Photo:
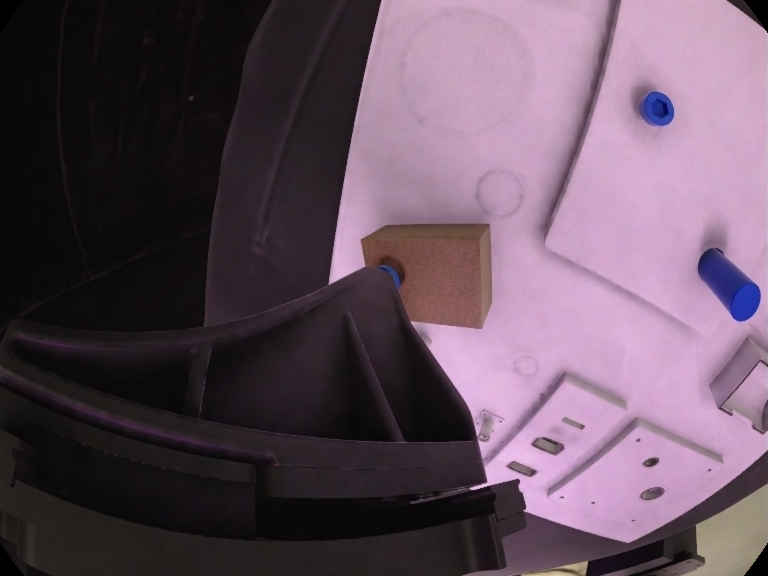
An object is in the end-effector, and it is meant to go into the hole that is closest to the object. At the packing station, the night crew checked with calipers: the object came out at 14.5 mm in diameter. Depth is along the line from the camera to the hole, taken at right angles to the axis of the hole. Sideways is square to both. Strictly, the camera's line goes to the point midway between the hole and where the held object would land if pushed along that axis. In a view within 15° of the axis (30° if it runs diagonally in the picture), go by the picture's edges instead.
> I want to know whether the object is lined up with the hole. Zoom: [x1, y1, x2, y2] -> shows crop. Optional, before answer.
[340, 230, 460, 350]
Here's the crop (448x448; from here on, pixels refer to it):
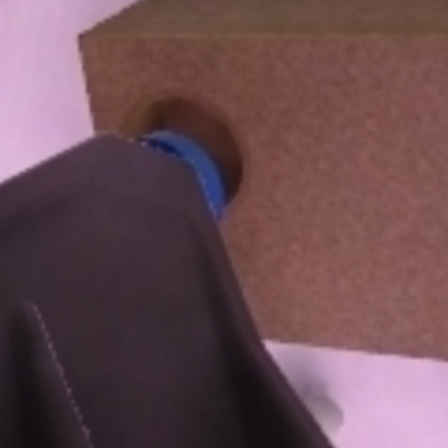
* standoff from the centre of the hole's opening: 15 mm
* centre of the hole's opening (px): (183, 158)
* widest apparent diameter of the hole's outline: 129 px
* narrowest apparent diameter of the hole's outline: 104 px
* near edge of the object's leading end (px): (212, 159)
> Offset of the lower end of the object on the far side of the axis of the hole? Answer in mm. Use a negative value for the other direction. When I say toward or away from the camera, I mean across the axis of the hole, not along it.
-7
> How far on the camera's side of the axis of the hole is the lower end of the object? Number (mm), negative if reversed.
7
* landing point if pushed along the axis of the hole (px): (229, 143)
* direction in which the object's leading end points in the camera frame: [0.60, -0.24, 0.76]
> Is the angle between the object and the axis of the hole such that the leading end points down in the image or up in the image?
down
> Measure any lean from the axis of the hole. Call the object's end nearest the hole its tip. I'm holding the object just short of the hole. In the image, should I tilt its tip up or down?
Up
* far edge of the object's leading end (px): (138, 224)
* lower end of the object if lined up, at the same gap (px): (125, 208)
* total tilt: 13°
